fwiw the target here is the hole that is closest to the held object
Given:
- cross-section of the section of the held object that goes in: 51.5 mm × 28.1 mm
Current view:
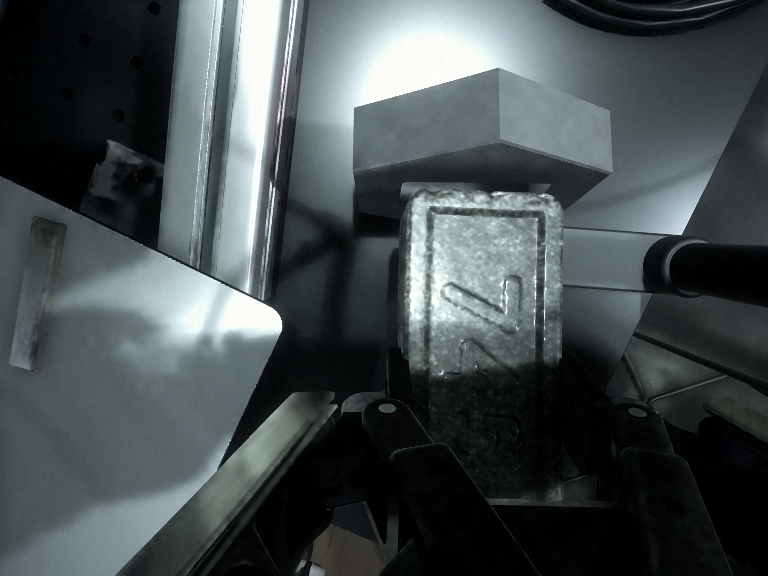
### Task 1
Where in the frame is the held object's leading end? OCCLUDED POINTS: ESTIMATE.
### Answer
(476, 197)
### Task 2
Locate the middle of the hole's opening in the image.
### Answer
(469, 196)
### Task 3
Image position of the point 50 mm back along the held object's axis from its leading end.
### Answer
(475, 343)
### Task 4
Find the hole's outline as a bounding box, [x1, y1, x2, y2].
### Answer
[397, 181, 554, 208]
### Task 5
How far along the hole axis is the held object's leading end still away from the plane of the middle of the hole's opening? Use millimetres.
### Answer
4.1 mm
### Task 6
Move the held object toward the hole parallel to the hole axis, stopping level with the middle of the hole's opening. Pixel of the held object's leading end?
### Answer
(476, 186)
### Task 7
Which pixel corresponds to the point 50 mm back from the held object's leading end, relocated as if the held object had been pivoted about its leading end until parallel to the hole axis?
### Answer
(477, 343)
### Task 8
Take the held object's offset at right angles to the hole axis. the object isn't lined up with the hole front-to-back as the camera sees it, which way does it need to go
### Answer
back, away from the camera
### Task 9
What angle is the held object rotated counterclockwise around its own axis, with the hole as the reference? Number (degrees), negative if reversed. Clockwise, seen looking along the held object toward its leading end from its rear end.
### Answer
-1
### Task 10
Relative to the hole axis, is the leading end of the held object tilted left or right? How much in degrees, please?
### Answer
Right, 1°
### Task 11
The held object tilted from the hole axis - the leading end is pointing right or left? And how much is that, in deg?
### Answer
Right, 1°
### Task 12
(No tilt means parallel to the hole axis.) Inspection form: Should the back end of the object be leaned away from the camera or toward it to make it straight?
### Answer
The back end should be leaned 3° toward the camera.
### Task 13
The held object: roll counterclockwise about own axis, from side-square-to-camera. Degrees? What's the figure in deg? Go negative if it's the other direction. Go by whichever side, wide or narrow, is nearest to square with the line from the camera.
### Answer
-12
